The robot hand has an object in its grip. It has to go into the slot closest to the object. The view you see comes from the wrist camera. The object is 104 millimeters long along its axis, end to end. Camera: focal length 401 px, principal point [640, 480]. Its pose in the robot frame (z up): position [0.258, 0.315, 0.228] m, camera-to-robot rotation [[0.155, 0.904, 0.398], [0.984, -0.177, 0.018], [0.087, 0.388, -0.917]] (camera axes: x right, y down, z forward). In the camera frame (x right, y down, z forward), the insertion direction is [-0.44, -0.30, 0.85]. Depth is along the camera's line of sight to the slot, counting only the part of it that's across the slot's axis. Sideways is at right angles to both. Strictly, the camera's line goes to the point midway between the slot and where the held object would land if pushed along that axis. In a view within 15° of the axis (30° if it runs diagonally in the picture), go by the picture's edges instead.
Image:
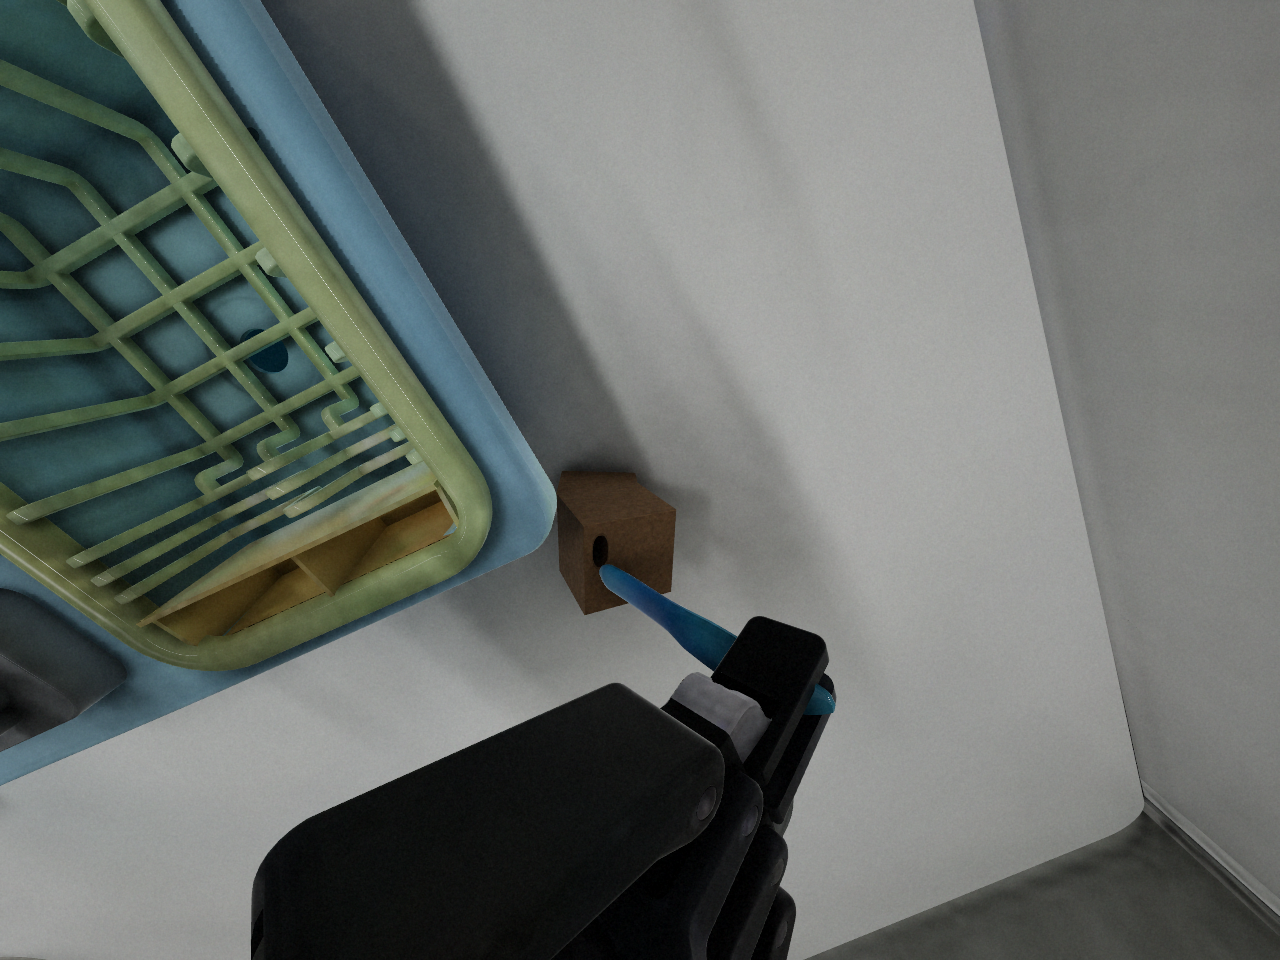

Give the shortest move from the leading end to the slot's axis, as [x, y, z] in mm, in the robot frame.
[-5.3, 3.3, -1.3]

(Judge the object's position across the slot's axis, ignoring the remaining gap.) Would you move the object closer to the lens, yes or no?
Yes

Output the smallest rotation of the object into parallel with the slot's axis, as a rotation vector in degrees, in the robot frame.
[12, 3, -1]

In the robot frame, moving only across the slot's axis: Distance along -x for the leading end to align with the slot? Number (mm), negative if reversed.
5.3

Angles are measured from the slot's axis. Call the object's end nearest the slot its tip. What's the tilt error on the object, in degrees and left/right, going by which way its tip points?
13° left

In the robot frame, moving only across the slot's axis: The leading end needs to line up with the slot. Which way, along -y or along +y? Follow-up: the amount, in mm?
+y, 3.3 mm

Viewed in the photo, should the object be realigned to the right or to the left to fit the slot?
Right

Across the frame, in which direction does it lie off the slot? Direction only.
left

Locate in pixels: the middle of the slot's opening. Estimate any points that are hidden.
[600, 551]

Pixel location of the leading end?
[601, 571]

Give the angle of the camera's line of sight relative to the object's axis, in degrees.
39°

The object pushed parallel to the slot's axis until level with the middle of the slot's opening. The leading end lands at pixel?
[595, 563]

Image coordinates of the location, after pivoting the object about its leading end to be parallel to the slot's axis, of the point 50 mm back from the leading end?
[654, 644]

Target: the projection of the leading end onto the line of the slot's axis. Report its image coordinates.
[606, 558]
